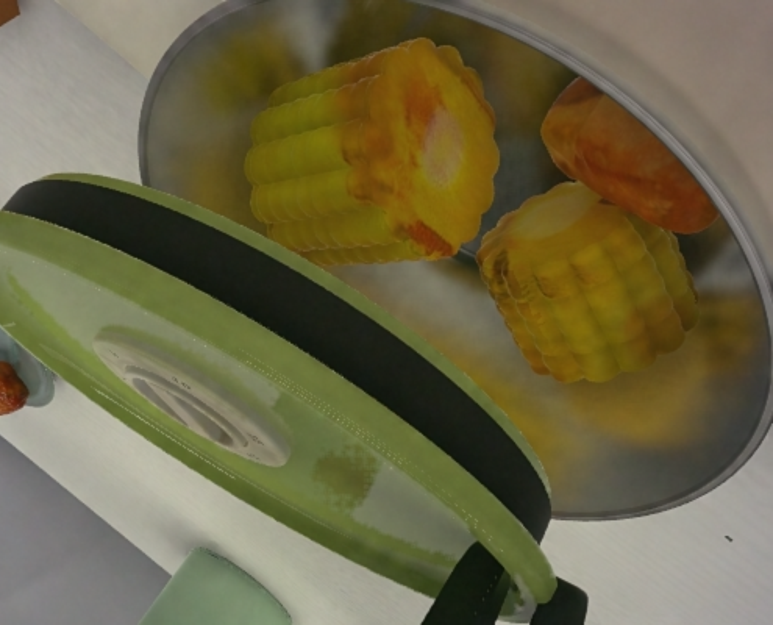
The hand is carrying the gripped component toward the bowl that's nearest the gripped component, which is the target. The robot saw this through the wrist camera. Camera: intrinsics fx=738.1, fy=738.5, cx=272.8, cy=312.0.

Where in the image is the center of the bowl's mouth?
(395, 306)
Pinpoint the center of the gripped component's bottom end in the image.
(267, 372)
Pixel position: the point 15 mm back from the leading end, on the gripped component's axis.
(224, 441)
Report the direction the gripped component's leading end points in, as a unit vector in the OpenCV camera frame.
[0.51, -0.79, 0.33]
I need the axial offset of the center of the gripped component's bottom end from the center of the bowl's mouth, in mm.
17.0 mm
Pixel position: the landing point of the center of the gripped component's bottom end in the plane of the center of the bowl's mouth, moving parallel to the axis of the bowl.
(315, 313)
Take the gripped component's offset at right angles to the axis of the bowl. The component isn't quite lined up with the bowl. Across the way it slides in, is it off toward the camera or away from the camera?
away
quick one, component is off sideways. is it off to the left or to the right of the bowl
to the left
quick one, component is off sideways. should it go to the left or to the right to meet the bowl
to the right
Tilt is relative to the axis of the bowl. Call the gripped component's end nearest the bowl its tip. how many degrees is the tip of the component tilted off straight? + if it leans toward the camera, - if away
+11.4°
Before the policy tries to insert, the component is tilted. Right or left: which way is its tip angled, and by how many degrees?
Left, 6.6 degrees
